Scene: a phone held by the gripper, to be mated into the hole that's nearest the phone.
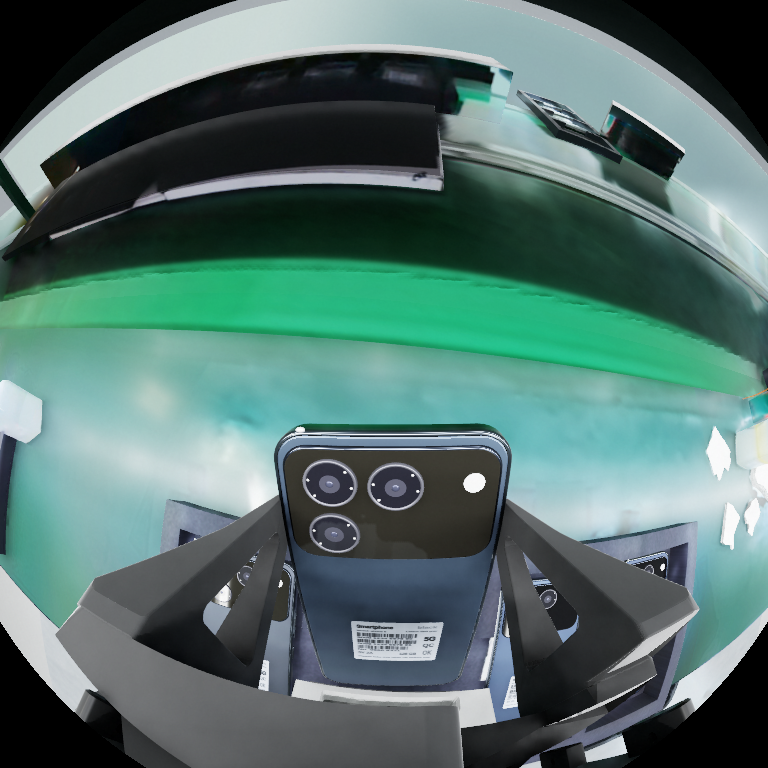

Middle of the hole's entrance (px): [391, 704]
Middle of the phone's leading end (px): [392, 681]
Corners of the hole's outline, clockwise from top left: [321, 689], [459, 695], [461, 711], [318, 705]
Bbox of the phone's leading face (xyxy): [337, 673, 448, 686]
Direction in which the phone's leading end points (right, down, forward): [0.02, 0.99, 0.17]
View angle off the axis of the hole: 21 deg
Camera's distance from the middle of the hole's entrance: 21.2 cm
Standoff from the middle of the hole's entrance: 7.3 mm
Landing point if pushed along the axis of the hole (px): [390, 685]
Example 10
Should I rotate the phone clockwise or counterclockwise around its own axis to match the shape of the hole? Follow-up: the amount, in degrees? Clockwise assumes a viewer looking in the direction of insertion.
0 deg
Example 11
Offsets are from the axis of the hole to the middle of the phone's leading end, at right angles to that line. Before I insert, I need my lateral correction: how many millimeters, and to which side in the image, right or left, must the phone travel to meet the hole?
4.1 mm, right
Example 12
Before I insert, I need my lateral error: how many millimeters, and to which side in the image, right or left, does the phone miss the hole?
4.1 mm, left
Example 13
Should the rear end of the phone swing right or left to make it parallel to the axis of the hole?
Right
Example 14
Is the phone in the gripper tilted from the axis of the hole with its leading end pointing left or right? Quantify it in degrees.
Right, 7 deg
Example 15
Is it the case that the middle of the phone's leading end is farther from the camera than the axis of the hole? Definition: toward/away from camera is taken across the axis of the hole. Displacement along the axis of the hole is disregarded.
Yes
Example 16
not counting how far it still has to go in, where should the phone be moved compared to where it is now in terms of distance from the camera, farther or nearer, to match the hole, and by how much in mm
nearer, 13.8 mm
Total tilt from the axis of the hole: 7 deg
